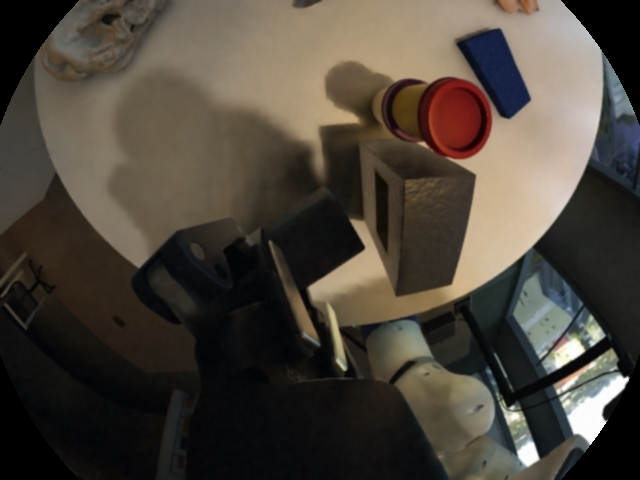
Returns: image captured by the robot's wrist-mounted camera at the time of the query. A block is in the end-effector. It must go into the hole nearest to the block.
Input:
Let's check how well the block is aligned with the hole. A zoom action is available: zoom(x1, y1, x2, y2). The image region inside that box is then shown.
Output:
zoom(200, 100, 450, 350)
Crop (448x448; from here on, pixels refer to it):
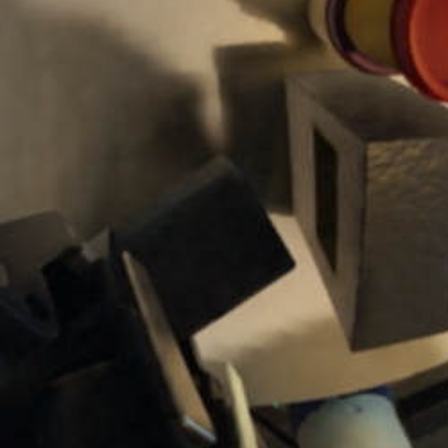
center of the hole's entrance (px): (325, 199)
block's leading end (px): (260, 208)
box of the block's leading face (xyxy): [222, 152, 299, 267]
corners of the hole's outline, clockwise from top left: (313, 125), (337, 151), (335, 275), (316, 235)
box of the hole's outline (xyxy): [313, 125, 337, 275]
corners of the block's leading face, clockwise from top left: (222, 152), (239, 166), (299, 267), (277, 241)
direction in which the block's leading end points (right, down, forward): [0.83, -0.55, -0.05]
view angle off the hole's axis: 76 deg
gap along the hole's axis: 27 mm
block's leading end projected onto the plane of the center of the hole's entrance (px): (325, 199)
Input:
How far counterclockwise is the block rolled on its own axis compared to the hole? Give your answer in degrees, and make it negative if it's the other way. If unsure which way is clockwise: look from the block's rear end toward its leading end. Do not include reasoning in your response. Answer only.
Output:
6
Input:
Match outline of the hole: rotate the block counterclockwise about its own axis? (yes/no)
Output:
no
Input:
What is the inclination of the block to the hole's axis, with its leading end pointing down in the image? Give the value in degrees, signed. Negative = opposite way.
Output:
-25
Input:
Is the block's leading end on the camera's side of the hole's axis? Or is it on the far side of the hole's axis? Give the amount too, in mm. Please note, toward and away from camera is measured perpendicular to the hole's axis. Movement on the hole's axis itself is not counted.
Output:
Hard to tell from this view: somewhere between 7 mm to the camera's side and 6 mm to the far side. I'd look again from closer, or from another side.
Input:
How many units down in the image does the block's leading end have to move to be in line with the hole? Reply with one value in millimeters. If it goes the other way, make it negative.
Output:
0
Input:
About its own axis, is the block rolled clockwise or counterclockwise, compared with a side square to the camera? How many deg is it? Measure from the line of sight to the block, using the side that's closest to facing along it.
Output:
clockwise, 25 deg
